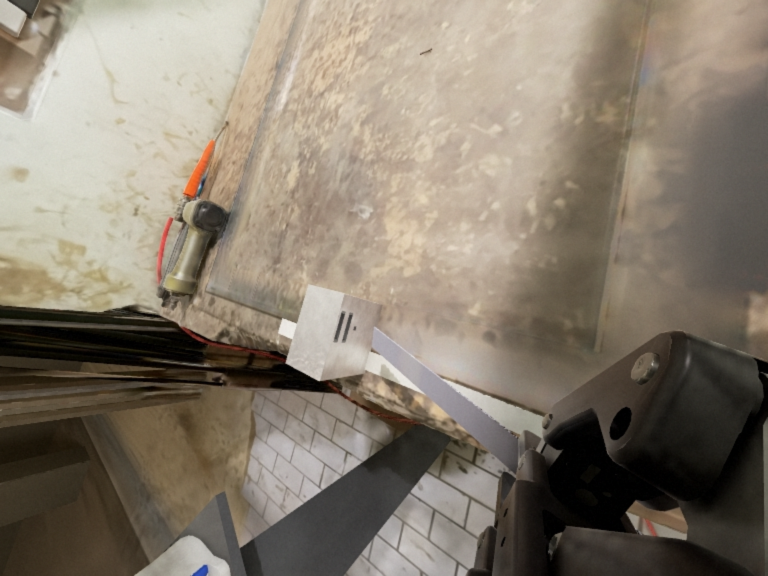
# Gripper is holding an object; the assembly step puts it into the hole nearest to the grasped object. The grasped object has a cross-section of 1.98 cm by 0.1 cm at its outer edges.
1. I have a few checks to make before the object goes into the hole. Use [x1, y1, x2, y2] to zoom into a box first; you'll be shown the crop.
[340, 270, 480, 410]
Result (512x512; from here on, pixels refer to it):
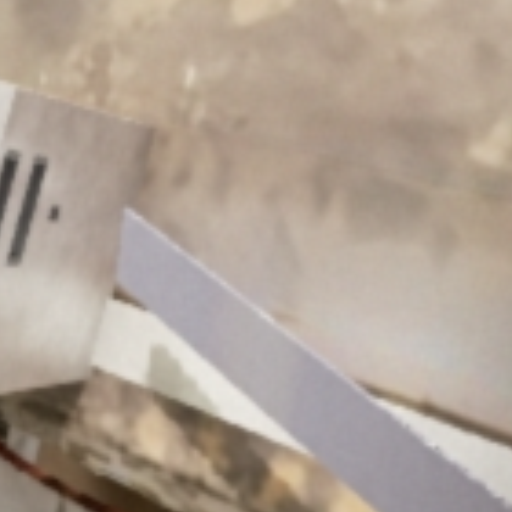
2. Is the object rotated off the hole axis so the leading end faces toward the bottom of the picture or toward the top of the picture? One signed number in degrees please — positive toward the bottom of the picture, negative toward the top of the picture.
-15
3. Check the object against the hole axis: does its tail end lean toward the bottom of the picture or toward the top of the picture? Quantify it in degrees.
15° down
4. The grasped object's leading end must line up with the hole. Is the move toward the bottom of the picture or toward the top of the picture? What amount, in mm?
0 mm
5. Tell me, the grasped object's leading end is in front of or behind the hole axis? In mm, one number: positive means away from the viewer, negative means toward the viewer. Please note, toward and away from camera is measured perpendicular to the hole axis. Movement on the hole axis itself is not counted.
0
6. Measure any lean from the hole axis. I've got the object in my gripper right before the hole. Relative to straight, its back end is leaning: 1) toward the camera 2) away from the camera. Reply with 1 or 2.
1
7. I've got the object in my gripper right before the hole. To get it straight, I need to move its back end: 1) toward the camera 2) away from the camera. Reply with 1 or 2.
2
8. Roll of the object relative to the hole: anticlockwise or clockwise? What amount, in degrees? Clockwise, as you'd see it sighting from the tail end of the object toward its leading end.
24° anticlockwise
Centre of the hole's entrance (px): (27, 210)
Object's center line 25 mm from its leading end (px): (189, 301)
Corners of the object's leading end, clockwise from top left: (124, 208), (127, 207), (119, 279), (115, 281)
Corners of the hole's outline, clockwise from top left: (34, 163), (46, 165), (20, 257), (8, 257)
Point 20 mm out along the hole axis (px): (91, 232)
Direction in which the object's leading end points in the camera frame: [-0.61, -0.34, 0.72]
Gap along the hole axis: 29 mm
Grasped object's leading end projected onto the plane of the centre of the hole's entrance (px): (26, 212)
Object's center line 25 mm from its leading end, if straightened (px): (214, 276)
